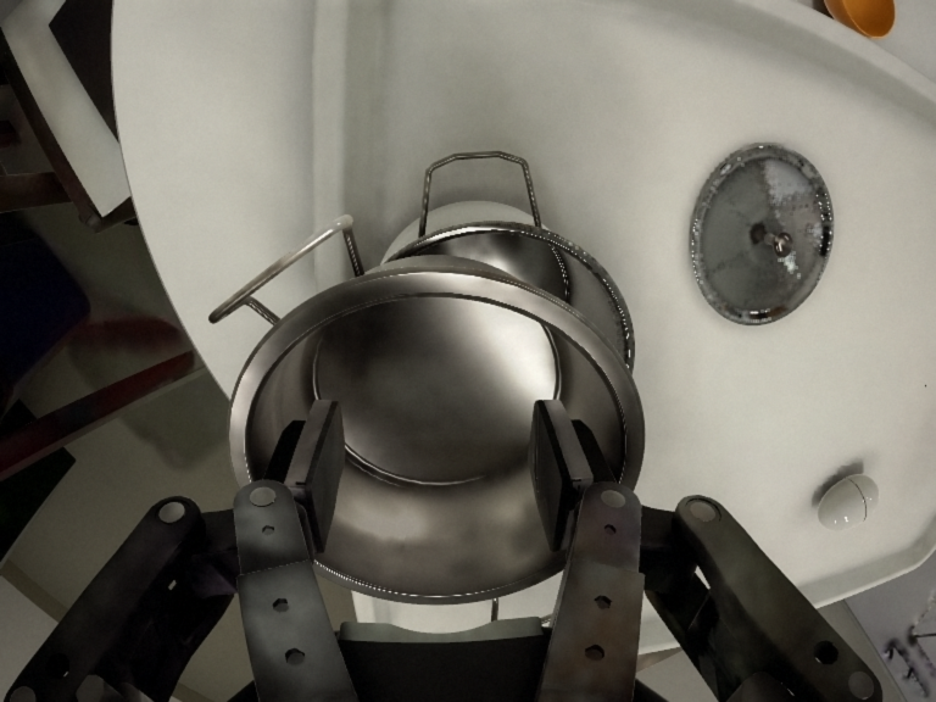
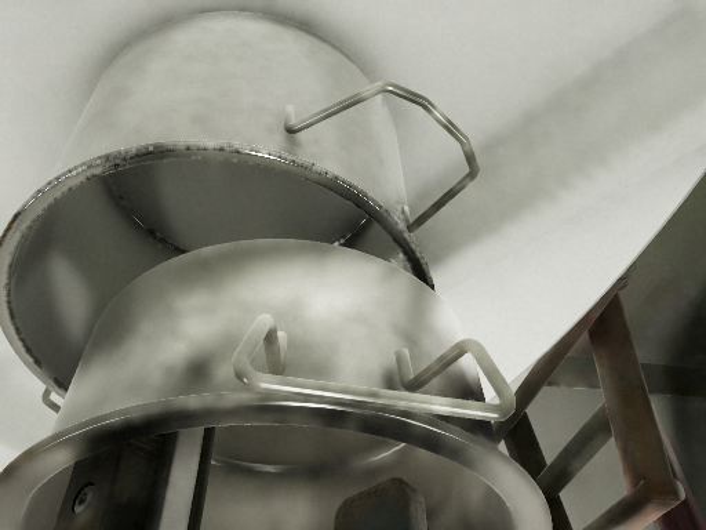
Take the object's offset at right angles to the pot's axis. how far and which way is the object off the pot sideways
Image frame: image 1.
17 mm left

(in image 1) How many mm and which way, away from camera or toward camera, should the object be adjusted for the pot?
1 mm toward the camera.

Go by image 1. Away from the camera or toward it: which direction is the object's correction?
Toward the camera.
